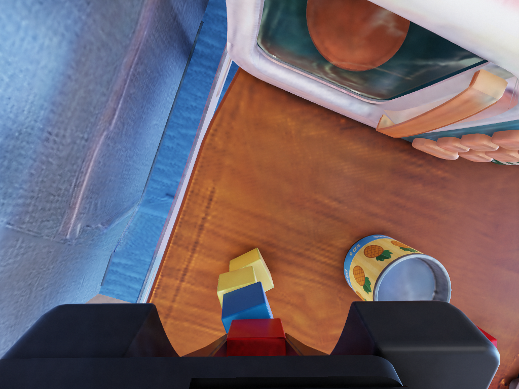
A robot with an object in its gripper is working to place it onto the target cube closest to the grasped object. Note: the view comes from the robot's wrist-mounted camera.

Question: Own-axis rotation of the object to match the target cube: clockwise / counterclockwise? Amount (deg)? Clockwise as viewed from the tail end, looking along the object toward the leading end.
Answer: counterclockwise, 18°

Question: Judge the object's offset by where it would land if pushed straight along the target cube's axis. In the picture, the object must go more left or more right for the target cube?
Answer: More left

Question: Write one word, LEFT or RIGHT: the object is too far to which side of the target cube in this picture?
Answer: RIGHT

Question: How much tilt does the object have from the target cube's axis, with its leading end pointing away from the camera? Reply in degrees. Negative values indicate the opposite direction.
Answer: +16

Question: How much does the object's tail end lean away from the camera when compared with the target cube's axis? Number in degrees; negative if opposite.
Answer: -16

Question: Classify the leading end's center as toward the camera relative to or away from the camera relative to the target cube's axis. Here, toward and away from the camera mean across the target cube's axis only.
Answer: away

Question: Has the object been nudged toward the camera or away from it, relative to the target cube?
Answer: Away from it

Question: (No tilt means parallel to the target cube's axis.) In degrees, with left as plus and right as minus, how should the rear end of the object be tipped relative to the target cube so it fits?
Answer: -3°

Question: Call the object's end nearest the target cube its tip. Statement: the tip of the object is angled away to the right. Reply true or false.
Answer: true

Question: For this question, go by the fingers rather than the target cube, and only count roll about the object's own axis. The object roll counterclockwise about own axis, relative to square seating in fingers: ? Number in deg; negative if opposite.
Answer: 0
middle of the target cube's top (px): x=250, y=331
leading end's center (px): x=256, y=344
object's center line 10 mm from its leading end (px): x=256, y=352
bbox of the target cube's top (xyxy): [220, 302, 280, 359]
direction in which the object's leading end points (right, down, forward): [-0.01, 0.14, 0.99]
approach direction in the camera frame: [-0.10, -0.14, 0.99]
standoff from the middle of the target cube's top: 0.0070 m
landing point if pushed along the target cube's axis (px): x=255, y=336
